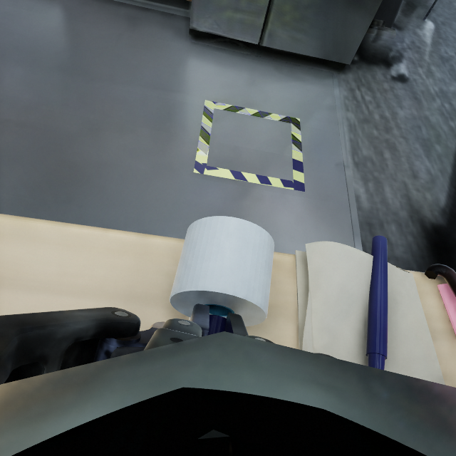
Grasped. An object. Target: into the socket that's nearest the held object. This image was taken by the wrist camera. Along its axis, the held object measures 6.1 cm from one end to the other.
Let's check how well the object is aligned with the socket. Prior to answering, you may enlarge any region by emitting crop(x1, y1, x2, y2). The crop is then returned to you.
crop(170, 260, 270, 360)
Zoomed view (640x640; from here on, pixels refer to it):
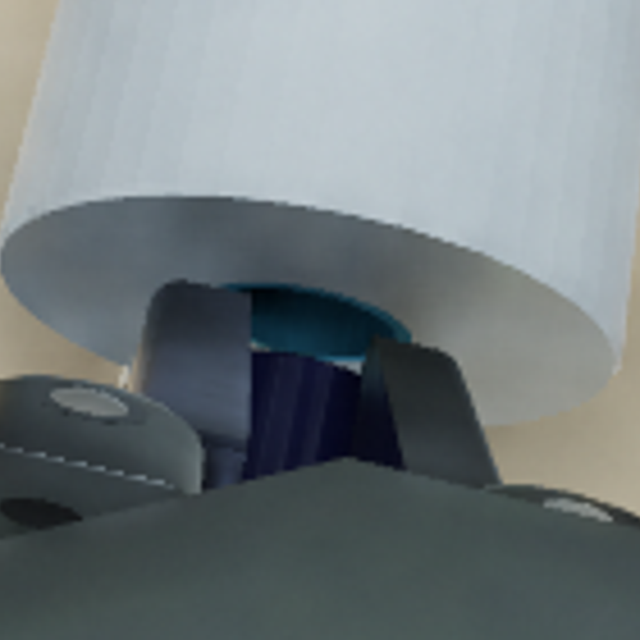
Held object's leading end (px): (294, 377)
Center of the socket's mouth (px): (304, 323)
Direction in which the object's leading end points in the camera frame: [0.16, -0.85, 0.50]
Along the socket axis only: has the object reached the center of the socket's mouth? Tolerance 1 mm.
No
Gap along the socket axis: 4.8 mm
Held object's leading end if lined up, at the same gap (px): (292, 390)
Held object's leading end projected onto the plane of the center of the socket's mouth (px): (306, 309)
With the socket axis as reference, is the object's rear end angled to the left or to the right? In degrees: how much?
0 degrees
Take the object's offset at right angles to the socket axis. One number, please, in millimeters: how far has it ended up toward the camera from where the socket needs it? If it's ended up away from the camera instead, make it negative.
+2.9 mm
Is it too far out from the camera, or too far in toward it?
Too far in toward the camera, 2.9 mm.
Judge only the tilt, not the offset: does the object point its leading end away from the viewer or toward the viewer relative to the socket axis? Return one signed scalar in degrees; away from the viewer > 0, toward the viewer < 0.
-2
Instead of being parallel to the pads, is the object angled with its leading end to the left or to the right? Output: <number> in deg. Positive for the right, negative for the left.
-1
